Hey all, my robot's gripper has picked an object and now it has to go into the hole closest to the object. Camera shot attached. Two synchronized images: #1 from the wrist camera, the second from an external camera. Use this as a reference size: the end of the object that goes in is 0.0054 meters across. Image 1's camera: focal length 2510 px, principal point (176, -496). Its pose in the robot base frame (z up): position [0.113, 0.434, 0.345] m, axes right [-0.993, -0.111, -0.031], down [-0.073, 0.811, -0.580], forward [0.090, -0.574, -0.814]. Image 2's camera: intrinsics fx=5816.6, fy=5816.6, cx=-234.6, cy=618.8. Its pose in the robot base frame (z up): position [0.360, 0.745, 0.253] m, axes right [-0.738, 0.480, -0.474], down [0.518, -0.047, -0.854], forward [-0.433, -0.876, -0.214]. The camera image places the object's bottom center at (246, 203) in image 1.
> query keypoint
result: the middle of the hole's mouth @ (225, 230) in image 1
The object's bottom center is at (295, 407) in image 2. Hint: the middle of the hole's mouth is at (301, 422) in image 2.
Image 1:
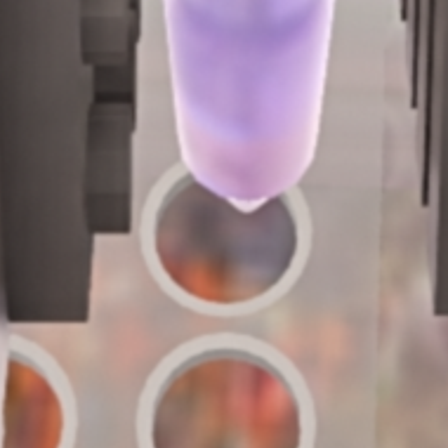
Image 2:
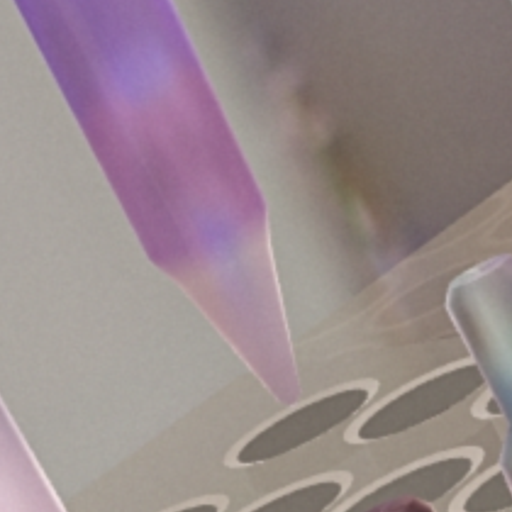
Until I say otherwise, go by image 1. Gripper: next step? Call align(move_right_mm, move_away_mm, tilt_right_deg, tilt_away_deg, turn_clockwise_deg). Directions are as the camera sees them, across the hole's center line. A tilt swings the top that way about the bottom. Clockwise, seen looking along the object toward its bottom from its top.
align(-1.7, -1.9, -1, 1, 0)

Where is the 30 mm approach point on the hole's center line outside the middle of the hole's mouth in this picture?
(219, 83)

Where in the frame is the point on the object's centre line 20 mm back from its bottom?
(247, 114)

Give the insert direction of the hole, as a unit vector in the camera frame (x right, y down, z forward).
[0.03, 0.58, 0.81]

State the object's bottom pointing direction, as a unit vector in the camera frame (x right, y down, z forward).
[0.02, 0.56, 0.83]

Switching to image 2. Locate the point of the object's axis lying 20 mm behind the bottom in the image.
(185, 185)

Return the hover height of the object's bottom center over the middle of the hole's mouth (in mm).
0.7

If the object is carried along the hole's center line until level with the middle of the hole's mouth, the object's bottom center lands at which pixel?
(299, 415)

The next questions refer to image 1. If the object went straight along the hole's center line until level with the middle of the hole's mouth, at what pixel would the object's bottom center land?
(246, 207)

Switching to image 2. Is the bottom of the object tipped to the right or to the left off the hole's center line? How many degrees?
1° left

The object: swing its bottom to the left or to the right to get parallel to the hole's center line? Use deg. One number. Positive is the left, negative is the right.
-1
